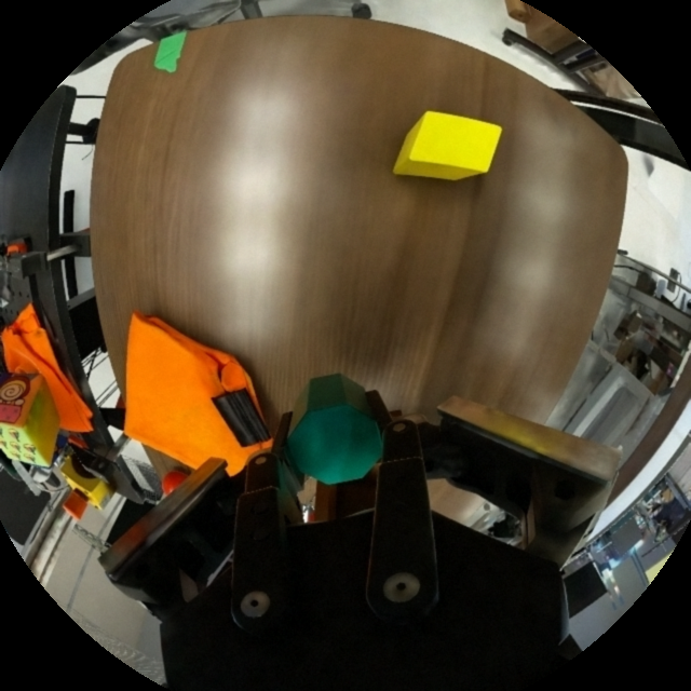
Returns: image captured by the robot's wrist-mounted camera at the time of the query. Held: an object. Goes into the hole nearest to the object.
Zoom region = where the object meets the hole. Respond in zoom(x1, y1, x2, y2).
zoom(230, 360, 440, 570)
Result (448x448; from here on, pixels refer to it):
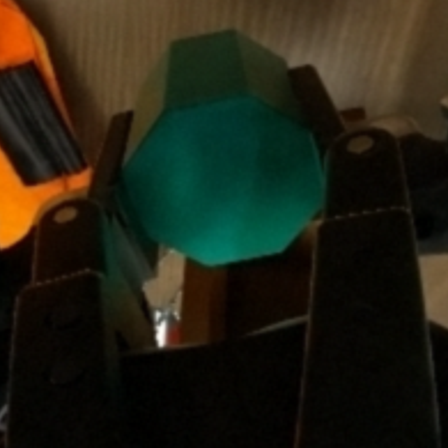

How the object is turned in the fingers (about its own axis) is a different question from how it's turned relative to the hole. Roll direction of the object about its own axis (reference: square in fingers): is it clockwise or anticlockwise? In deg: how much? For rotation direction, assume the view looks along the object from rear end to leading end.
anticlockwise, 1.0 deg

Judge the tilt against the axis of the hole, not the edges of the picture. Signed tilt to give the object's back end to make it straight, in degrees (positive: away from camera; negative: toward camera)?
-14.1°

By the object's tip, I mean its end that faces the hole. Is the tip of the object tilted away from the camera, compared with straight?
No

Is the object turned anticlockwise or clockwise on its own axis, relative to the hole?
anticlockwise

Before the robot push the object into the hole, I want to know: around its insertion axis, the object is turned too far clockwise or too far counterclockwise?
Too far counterclockwise
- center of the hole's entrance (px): [282, 284]
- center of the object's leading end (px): [238, 206]
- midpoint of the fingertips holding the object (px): [222, 121]
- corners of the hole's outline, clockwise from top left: [213, 231], [346, 216], [366, 342], [206, 358]
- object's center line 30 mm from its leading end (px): [211, 94]
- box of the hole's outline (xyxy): [206, 216, 366, 358]
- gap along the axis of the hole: 39.4 mm
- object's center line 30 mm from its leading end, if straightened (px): [211, 113]
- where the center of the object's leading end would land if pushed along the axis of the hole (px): [263, 289]
